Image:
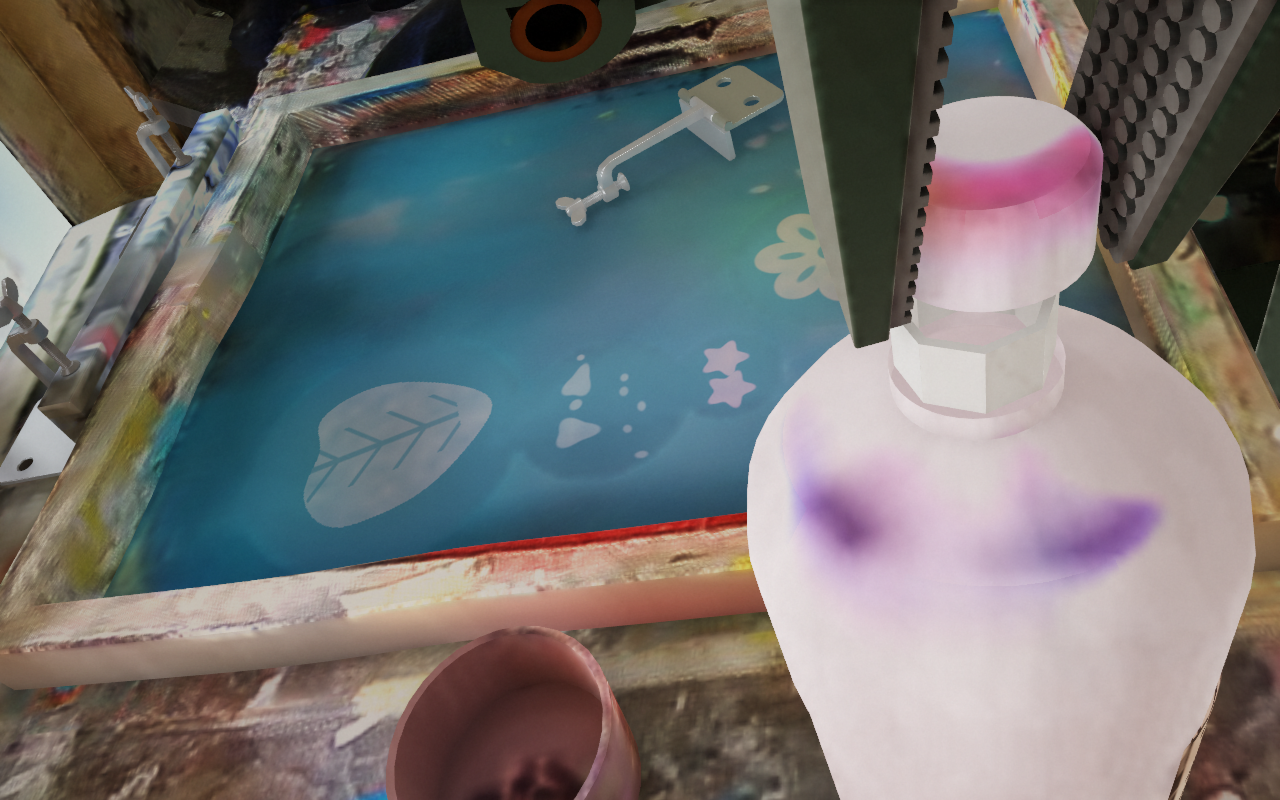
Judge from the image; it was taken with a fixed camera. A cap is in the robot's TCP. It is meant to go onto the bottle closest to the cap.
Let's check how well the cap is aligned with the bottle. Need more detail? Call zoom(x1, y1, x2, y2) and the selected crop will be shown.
zoom(790, 40, 1110, 360)
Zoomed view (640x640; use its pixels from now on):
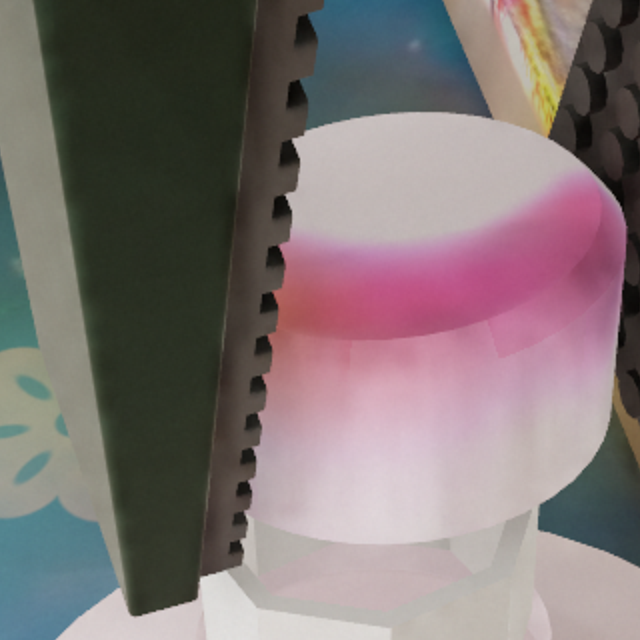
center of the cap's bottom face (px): [389, 409]
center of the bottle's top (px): [364, 509]
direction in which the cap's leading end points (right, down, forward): [0.26, 0.65, 0.72]
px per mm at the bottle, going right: 15.4
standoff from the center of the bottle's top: 3.8 mm
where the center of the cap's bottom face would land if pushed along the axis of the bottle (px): [389, 450]
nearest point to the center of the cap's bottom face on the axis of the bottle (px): [363, 468]
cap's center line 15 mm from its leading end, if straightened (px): [387, 229]
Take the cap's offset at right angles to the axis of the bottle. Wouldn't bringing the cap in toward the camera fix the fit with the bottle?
Yes
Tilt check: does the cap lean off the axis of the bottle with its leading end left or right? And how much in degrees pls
0 degrees
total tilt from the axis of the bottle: 0 degrees
